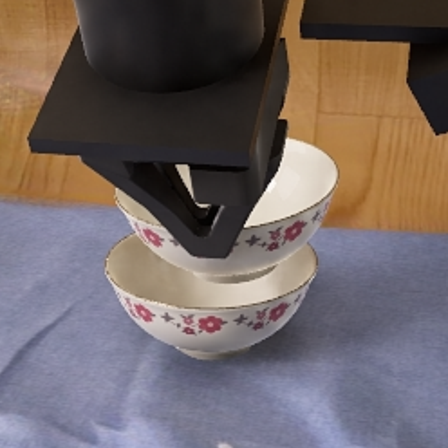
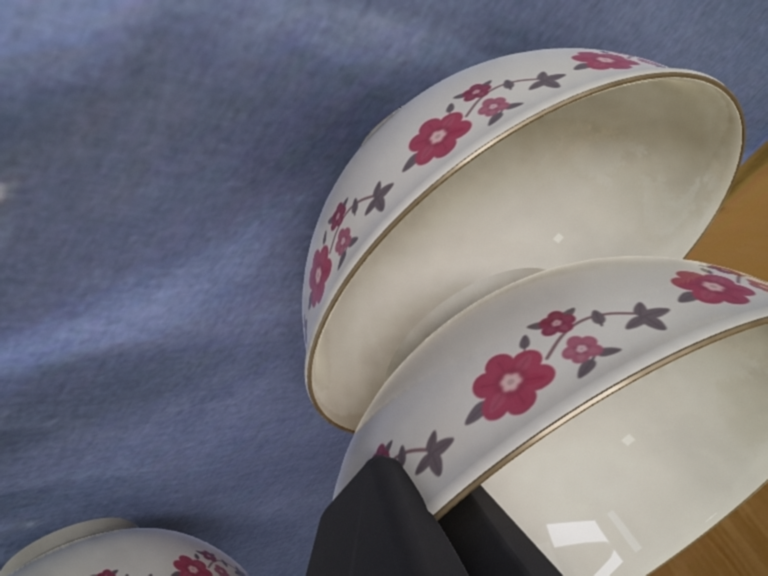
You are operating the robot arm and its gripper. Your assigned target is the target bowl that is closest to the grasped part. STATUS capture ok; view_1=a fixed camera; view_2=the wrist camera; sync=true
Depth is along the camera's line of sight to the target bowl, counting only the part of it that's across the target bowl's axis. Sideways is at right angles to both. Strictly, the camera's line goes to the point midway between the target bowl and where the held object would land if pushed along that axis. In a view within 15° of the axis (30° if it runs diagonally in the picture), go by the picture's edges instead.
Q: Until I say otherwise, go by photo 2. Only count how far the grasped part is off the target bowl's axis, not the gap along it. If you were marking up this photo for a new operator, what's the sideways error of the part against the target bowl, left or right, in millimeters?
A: Left, 15 mm
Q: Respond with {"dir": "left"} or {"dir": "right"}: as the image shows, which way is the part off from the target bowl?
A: {"dir": "left"}
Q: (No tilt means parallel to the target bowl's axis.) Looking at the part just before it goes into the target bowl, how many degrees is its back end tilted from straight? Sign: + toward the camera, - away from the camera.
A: +5.8°
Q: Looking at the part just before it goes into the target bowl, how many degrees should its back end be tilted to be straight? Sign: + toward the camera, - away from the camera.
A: -5.8°
